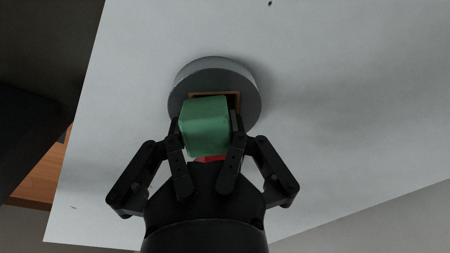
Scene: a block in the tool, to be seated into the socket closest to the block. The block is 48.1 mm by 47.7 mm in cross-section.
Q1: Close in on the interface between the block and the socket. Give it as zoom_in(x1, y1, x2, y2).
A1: zoom_in(120, 50, 250, 180)
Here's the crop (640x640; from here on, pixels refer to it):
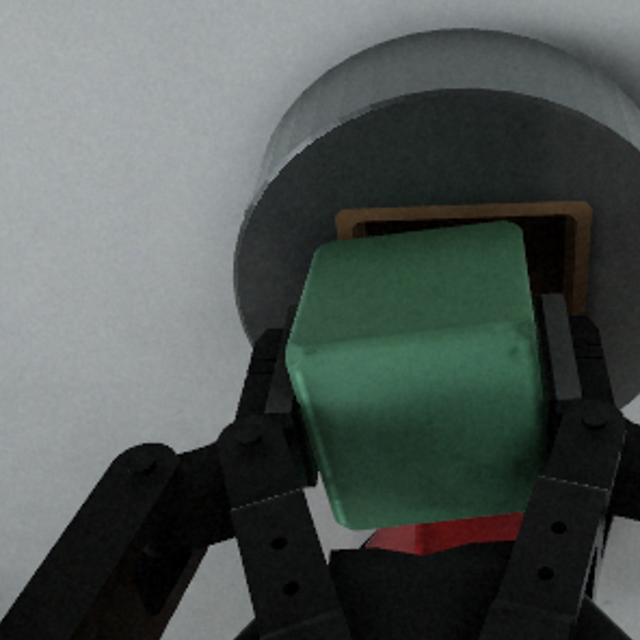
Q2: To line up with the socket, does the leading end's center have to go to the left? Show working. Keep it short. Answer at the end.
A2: Leading end at (433, 316), socket at (469, 307)
Gap along the axis ≈ 3.7 mm
Pushed straight in, it lands at (433, 307)
Its miss has a component of 35.2 px to the left
Scale that way ≈ 4.03 px/mm
Offset = 35.2 / 4.03 = 8.7 mm
=> No
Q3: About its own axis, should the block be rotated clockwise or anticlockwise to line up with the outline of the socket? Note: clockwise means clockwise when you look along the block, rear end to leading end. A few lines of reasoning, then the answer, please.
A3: Across its leading end, its midline runs from (338, 328) to (529, 305)
Matched to the socket, that would run from (336, 320) to (529, 312)
So it's rolled about 5° anticlockwise
=> Clockwise
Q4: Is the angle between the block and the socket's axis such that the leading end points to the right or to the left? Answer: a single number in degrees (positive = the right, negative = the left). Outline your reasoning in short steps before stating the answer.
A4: Leading end at (433, 316)
30 mm back along its center line: (430, 387)
If it were straight, that would be at (432, 402)
The difference has a component of 1.4 px to the left
At about 4.58 px/mm, that's 1.4 / 4.58 = 0.3 mm
Its rear end leans asin(0.3 / 30) = 1° that way, so its leading end points to the right
=> +1
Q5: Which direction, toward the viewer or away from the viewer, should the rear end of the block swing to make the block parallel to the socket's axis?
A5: Away
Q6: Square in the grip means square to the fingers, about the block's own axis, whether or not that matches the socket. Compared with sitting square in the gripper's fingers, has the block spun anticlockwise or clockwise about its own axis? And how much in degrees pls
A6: Anticlockwise, 6 deg
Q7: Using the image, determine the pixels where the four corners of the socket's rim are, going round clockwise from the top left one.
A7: (350, 222), (577, 213), (568, 379), (376, 387)
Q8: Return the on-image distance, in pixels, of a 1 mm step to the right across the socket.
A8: 4.0
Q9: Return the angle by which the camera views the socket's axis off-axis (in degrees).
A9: 39 deg
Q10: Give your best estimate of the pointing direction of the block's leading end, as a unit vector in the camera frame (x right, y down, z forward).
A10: [-0.05, -0.57, 0.82]
